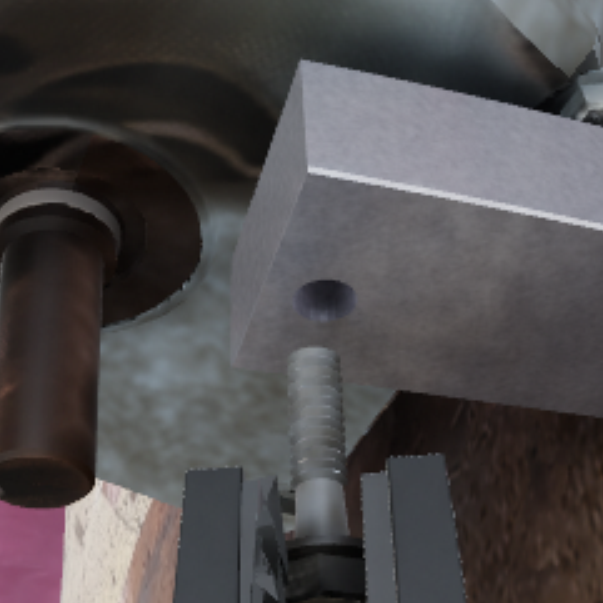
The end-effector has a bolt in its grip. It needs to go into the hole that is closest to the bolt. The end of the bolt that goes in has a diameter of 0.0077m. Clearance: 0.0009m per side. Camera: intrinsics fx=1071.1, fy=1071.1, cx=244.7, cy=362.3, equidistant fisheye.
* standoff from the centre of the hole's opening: 7.9 mm
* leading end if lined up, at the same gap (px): (327, 344)
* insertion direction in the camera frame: [0.00, -0.81, 0.59]
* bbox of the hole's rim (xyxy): [291, 279, 357, 321]
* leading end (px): (313, 361)
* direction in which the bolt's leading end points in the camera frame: [-0.01, -0.85, 0.53]
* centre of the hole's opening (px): (324, 300)
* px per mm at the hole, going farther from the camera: 4.4
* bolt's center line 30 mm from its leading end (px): (322, 558)
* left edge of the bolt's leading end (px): (286, 363)
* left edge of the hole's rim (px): (291, 302)
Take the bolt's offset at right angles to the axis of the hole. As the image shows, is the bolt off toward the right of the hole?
No
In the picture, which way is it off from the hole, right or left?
left
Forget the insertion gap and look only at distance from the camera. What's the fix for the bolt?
Move it toward the camera.
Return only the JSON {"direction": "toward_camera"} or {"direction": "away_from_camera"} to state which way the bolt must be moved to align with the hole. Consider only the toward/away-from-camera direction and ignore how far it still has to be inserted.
{"direction": "toward_camera"}
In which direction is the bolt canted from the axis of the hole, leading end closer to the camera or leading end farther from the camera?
closer
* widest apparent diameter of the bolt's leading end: 54 px
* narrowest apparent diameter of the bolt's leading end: 29 px
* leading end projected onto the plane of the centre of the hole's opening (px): (311, 318)
